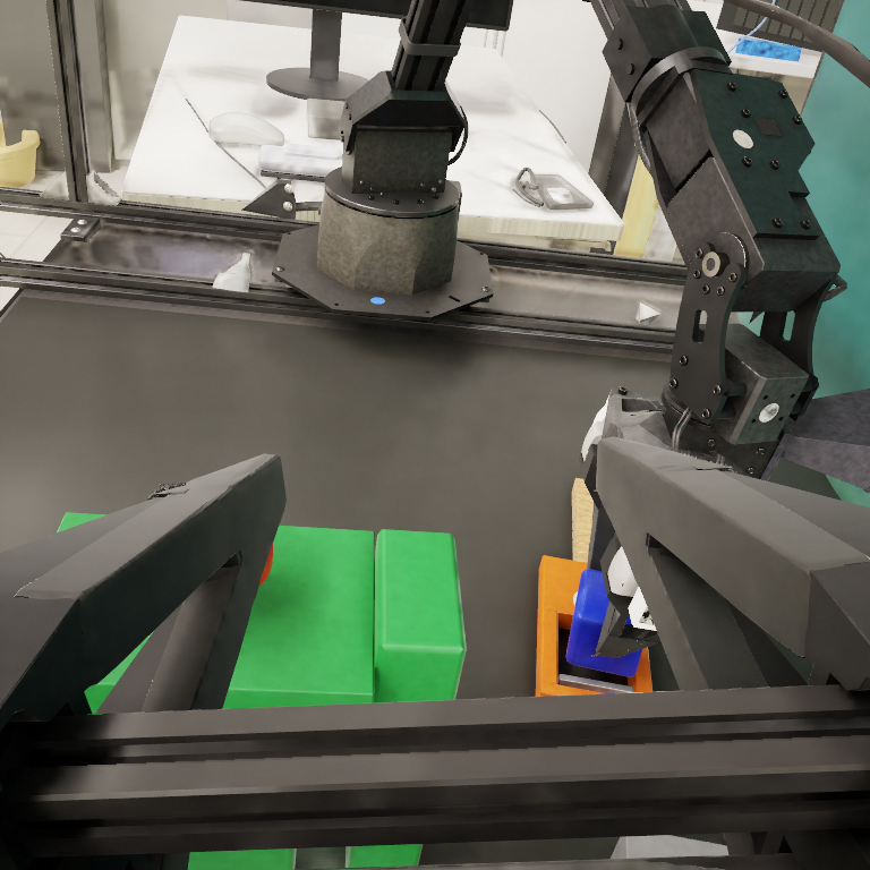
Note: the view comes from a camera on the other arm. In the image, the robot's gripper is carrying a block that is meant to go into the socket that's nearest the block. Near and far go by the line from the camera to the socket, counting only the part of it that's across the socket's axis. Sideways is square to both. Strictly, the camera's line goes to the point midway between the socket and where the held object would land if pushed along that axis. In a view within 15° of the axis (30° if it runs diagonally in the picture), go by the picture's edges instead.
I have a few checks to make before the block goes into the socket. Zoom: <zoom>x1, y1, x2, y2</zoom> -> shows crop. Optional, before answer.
<zoom>500, 560, 660, 720</zoom>
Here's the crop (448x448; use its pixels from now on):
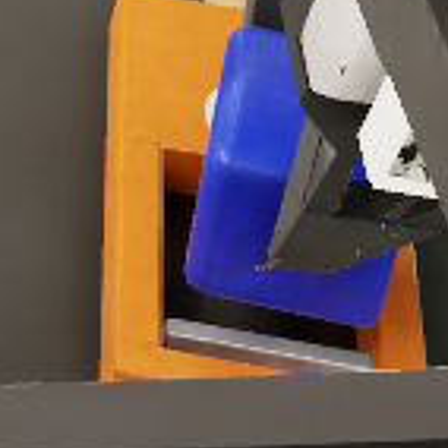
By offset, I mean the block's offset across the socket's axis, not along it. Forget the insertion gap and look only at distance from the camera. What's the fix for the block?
Move it toward the camera.
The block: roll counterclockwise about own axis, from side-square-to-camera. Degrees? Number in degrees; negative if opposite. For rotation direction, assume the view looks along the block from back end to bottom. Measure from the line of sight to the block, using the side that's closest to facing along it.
+3
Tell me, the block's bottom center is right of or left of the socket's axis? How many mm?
right, 2.9 mm
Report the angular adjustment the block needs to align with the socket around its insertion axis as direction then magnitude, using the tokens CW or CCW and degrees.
CCW 8
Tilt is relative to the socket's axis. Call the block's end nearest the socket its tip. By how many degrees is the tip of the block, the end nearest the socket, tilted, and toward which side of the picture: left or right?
5° to the right
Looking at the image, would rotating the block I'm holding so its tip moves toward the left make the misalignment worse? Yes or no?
No
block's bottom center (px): (289, 242)
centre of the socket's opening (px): (267, 260)
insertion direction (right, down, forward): [-0.13, 0.81, 0.57]
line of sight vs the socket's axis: 44°
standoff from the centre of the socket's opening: 3.4 mm
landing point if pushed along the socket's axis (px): (285, 253)
